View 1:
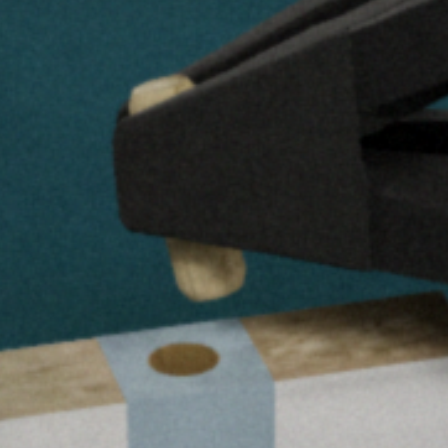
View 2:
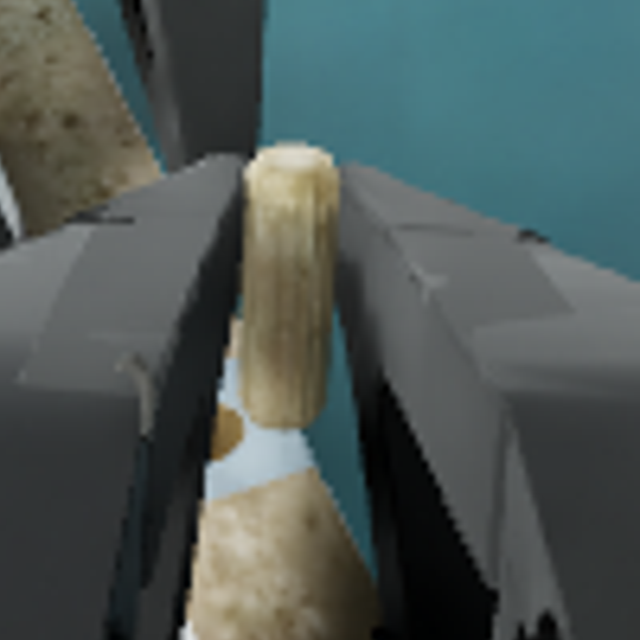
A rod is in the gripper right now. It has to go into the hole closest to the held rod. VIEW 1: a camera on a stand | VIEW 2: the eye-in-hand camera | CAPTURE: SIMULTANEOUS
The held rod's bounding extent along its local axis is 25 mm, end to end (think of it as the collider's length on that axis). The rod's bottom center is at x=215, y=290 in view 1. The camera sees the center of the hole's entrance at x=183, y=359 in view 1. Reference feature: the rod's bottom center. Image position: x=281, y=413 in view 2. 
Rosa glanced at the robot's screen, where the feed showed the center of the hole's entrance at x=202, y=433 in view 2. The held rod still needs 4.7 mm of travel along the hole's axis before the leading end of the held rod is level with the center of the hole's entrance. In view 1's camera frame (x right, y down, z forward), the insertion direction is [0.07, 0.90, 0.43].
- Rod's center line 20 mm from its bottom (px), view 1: x=170, y=124
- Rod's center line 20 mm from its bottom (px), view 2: x=291, y=211
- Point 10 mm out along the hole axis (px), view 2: x=186, y=354
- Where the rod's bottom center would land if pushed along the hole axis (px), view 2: x=287, y=450
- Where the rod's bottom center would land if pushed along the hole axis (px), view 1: x=217, y=327
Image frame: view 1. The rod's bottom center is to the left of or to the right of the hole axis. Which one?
Right
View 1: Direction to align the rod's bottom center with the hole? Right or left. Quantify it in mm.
Left, 4.0 mm
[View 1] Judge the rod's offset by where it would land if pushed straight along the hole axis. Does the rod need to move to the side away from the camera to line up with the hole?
No
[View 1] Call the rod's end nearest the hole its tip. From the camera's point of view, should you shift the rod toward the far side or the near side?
The near side
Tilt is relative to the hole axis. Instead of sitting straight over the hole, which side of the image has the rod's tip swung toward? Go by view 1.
Right
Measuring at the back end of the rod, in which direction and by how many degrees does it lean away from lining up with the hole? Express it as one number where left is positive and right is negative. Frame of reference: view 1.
+12°
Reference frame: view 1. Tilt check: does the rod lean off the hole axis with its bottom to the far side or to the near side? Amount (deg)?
Near side, 11°
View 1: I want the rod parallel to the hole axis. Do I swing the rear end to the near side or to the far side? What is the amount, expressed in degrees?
Near side, 11°
